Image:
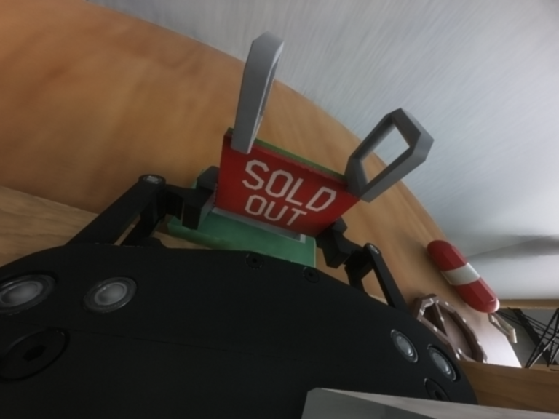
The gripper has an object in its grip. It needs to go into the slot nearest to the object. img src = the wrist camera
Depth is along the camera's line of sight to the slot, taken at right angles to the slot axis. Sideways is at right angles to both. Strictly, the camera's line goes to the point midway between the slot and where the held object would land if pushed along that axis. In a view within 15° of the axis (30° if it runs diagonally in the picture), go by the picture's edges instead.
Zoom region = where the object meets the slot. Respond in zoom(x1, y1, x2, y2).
zoom(150, 30, 420, 300)
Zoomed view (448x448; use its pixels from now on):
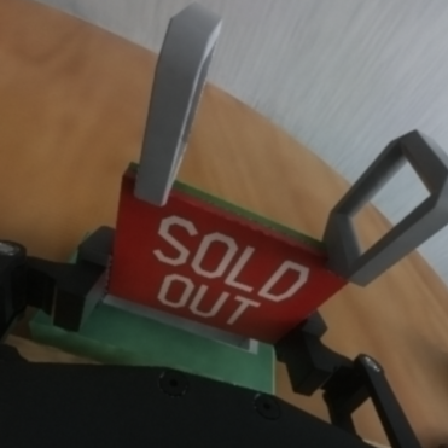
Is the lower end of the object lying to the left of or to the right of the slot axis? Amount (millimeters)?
right, 5 mm
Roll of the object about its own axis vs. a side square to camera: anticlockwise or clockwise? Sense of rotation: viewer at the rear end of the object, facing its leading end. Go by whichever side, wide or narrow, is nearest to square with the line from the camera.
anticlockwise
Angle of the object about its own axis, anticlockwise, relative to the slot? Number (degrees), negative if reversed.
+1
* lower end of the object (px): [196, 314]
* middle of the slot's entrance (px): [178, 318]
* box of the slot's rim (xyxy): [91, 283, 250, 351]
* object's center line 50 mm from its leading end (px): [273, 190]
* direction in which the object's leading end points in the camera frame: [-0.36, 0.55, 0.75]
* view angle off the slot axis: 33°
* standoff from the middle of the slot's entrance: 8 mm
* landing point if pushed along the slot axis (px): [188, 325]
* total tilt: 2°
